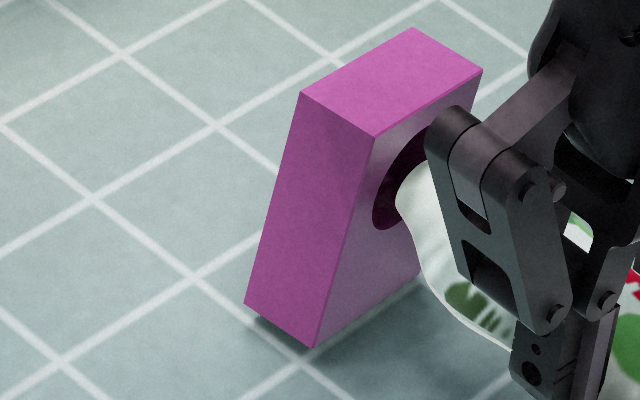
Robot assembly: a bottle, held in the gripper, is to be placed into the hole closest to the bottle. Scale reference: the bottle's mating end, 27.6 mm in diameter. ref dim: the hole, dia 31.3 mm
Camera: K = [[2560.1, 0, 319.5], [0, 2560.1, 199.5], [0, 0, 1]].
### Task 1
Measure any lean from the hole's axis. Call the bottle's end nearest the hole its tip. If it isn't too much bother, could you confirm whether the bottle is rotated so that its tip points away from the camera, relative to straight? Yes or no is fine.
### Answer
Yes
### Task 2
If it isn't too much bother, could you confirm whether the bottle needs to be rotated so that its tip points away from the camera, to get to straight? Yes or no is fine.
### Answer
No
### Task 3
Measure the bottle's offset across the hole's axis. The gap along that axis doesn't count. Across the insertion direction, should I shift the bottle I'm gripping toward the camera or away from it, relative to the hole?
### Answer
I should shift it toward the camera.
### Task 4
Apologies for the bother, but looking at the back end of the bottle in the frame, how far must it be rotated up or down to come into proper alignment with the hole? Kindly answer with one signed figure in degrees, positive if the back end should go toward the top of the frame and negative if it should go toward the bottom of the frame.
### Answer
+7°
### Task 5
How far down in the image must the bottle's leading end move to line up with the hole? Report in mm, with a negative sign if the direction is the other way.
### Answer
-0.4
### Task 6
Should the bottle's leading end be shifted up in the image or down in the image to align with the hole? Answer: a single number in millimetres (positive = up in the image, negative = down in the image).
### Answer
0.4
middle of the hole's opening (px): [409, 176]
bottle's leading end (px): [417, 183]
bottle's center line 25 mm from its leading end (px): [485, 240]
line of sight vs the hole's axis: 69°
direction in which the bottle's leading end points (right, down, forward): [-0.66, -0.57, 0.49]
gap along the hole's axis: 1.7 mm
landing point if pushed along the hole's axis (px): [412, 180]
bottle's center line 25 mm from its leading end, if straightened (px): [496, 233]
